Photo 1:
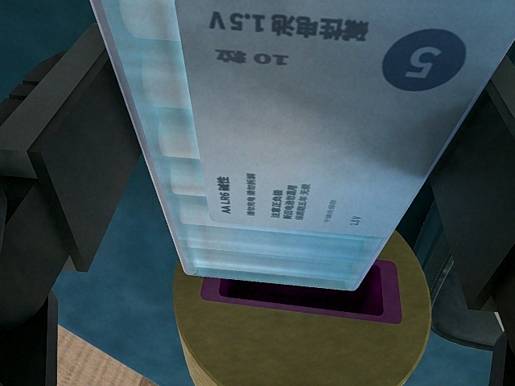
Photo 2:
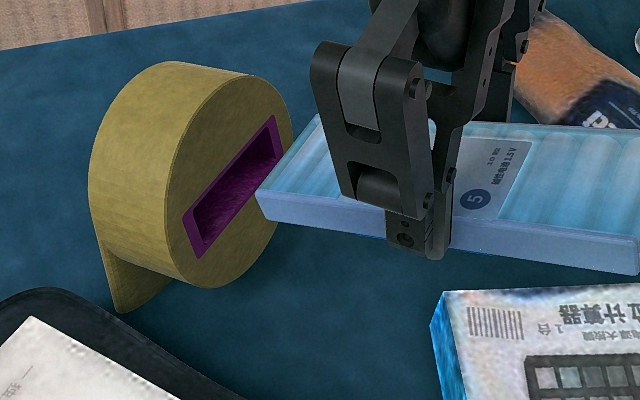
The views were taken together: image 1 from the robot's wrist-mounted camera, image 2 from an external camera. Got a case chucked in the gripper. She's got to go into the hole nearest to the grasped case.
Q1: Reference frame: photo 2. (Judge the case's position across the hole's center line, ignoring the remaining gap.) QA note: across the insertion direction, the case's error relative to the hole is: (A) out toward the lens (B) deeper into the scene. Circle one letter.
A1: B
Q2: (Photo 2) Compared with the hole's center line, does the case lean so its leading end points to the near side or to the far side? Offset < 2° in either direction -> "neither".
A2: far side
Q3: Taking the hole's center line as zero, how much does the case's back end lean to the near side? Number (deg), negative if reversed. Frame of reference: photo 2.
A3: 8
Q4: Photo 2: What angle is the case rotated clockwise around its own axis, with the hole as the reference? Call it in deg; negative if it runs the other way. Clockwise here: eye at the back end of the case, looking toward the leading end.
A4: -1
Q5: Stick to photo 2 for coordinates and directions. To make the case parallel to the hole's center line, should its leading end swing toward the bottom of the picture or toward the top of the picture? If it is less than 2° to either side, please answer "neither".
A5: up
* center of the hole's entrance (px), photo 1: (301, 279)
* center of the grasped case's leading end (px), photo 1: (271, 261)
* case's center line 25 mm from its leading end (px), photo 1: (275, 226)
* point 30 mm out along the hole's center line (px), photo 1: (312, 232)
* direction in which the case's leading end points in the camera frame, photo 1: [-0.01, 0.51, 0.86]
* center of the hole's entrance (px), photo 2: (237, 184)
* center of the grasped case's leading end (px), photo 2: (291, 164)
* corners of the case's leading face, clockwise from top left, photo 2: (315, 111), (326, 139), (265, 220), (251, 193)
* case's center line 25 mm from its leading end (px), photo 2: (340, 168)
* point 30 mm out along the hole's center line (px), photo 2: (295, 199)
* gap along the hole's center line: 22 mm
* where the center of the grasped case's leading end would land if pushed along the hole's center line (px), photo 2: (247, 153)
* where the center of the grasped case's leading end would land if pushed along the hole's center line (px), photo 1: (267, 294)
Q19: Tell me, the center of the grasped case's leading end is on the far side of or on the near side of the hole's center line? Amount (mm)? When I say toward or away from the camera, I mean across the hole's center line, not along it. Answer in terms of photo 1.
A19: near side, 9 mm
